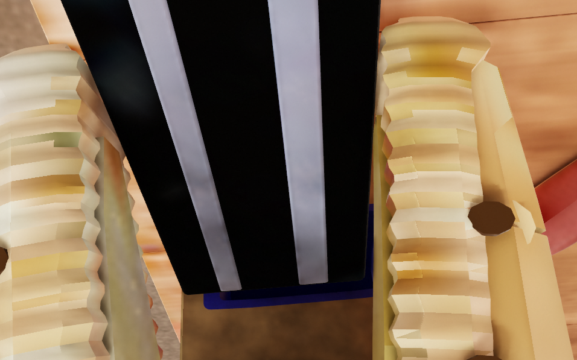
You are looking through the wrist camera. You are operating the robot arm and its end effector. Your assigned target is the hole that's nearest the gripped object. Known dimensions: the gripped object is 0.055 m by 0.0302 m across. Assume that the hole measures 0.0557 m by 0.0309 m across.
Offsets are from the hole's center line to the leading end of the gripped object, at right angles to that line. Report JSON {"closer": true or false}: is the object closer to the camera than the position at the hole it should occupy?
{"closer": true}
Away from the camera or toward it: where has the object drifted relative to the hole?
Toward it
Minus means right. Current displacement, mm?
9 mm
